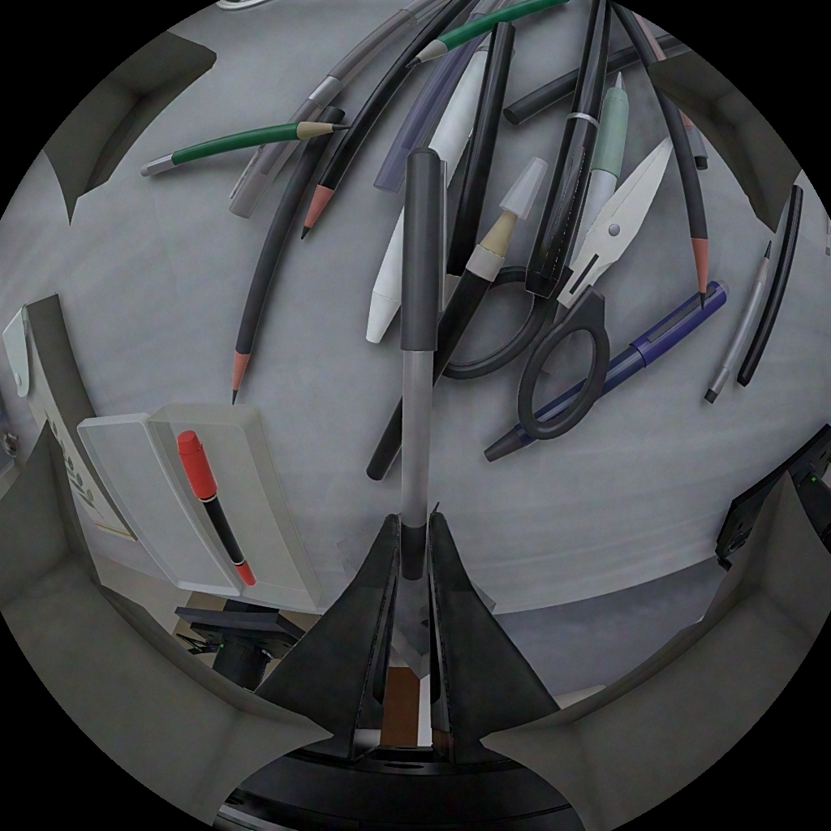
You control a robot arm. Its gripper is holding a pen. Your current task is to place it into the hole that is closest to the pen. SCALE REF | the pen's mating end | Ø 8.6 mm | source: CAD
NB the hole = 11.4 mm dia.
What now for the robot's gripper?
Swing the pen's rear end 15° to the near side, pivoting on its leading end. Move the pen 7.9 mm right and 7.9 mm to the near side. Then push it straight in.
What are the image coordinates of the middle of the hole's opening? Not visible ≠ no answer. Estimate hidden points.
(431, 615)
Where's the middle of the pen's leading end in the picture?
(412, 573)
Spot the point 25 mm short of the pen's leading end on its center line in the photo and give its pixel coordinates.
(414, 517)
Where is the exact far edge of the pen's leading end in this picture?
(413, 565)
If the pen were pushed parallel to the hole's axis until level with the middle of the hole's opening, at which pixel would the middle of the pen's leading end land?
(412, 598)
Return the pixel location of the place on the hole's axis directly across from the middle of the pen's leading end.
(434, 591)
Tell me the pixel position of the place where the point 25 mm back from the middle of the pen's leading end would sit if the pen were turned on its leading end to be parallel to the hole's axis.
(412, 530)
